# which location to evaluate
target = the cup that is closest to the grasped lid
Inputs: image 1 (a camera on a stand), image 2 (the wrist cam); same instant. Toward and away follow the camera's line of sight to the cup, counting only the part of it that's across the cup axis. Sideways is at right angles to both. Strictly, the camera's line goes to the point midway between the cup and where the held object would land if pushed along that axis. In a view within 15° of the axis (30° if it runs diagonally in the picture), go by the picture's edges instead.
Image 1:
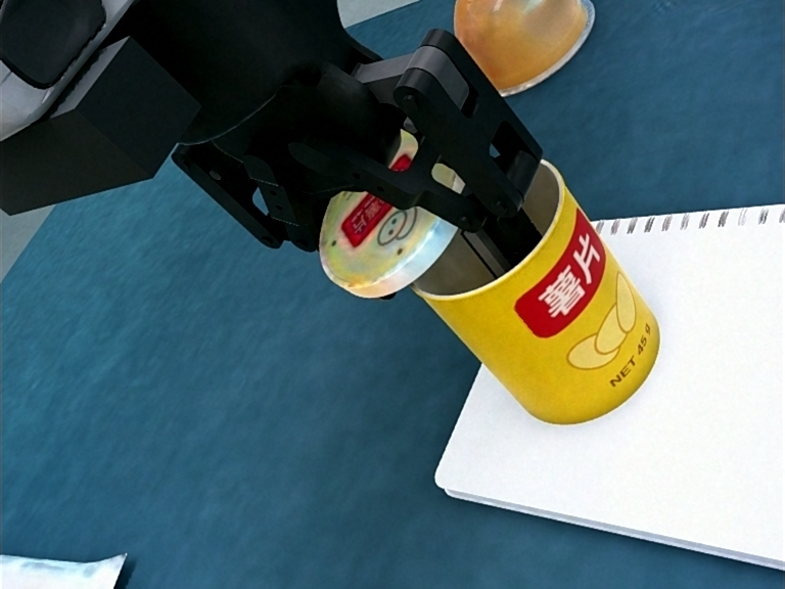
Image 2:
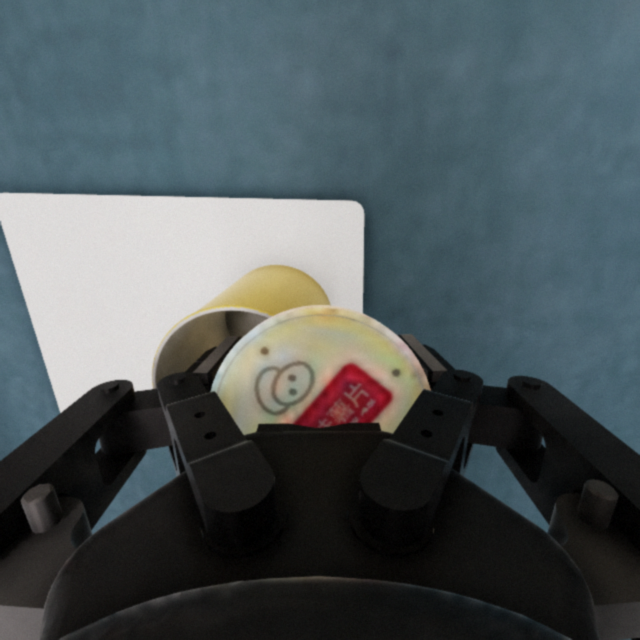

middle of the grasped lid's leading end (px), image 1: (400, 212)
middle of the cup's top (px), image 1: (479, 224)
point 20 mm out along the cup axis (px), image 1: (450, 188)
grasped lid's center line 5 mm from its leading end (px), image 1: (391, 206)
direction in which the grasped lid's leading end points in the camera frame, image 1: [0.68, 0.42, 0.60]
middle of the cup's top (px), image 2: (239, 392)
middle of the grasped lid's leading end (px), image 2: (320, 409)
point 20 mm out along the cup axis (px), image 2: (221, 425)
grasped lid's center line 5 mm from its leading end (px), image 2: (320, 415)
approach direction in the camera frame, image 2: [0.06, -0.33, 0.94]
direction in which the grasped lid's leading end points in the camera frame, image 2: [-0.01, -0.13, 0.99]
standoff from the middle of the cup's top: 11 mm
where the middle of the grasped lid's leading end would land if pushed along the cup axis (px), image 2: (322, 392)
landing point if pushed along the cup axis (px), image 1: (415, 230)
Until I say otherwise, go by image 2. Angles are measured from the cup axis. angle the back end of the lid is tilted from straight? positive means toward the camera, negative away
+13°
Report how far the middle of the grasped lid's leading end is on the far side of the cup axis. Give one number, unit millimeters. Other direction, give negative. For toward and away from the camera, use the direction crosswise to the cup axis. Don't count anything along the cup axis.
-10
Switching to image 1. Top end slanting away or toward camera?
toward
